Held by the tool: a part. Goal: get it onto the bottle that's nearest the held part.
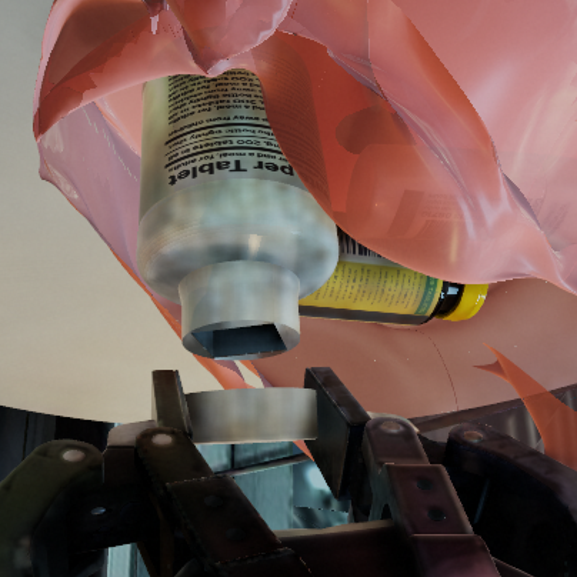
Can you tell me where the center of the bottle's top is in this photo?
(241, 342)

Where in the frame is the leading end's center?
(244, 395)

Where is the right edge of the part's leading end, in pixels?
(315, 391)

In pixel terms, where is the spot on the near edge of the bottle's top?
(240, 319)

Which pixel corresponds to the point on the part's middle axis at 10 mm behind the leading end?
(245, 432)

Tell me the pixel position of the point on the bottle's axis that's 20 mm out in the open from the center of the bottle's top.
(243, 417)

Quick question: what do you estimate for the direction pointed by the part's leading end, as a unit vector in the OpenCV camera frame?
[-0.01, -0.97, 0.24]

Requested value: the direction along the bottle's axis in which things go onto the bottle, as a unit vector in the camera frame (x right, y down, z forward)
[0.03, -0.92, 0.40]

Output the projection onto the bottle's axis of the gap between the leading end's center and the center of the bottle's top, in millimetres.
11 mm

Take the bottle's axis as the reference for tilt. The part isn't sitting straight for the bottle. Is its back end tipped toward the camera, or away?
Away

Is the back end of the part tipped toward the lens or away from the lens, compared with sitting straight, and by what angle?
Away from the lens, 10°

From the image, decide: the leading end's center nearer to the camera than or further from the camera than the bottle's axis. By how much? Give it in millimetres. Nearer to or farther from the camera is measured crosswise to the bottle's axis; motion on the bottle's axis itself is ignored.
further, 13 mm

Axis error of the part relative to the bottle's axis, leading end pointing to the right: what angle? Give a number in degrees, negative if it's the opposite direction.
-1
